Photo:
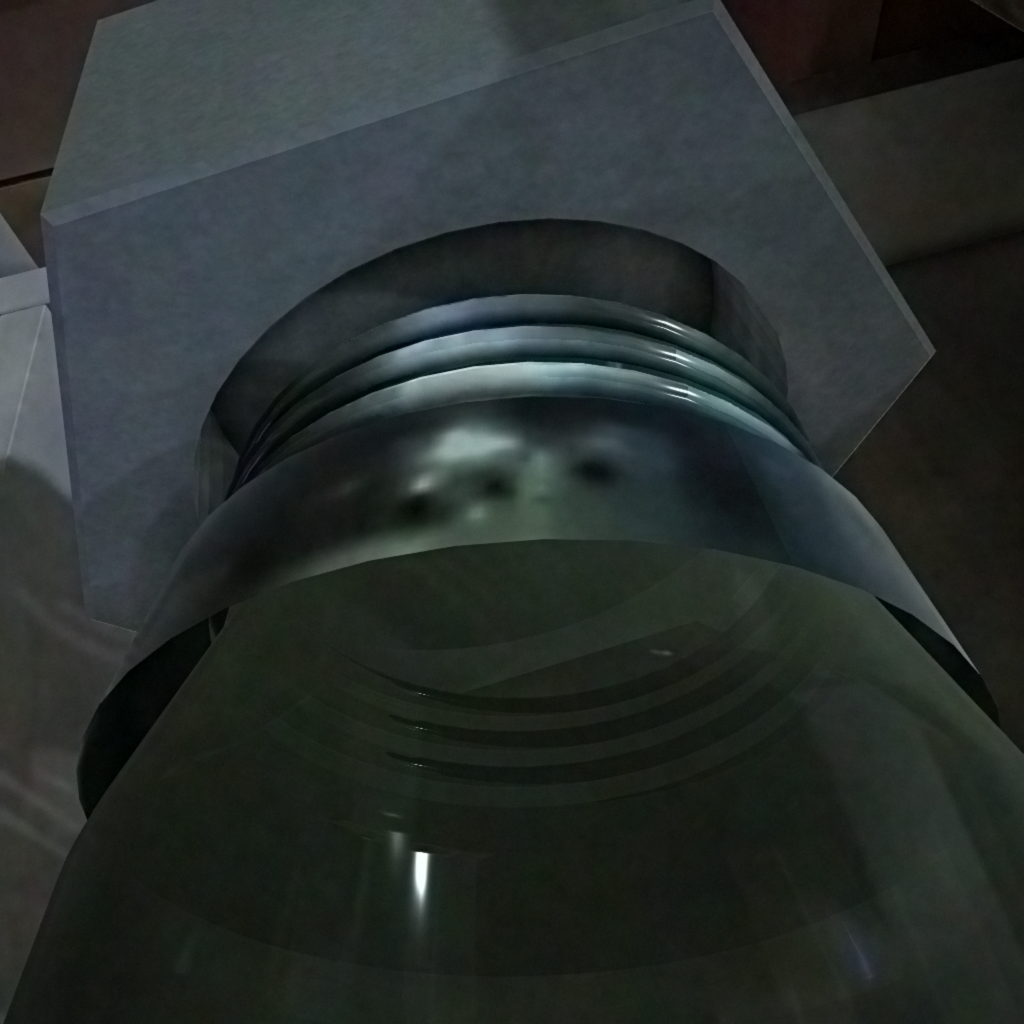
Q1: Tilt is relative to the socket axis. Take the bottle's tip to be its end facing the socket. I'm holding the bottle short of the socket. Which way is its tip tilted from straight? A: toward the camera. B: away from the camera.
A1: B
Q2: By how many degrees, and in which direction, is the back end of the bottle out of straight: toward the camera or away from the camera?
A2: 8°, toward the camera
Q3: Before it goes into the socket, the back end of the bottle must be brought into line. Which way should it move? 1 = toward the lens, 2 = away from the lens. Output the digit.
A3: 2
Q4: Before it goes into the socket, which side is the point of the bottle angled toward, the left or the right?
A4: It's angled toward the right.
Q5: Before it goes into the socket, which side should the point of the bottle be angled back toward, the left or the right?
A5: It should be angled back toward the left.
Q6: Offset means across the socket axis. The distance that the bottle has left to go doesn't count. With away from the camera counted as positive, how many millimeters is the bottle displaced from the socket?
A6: -0.6 mm
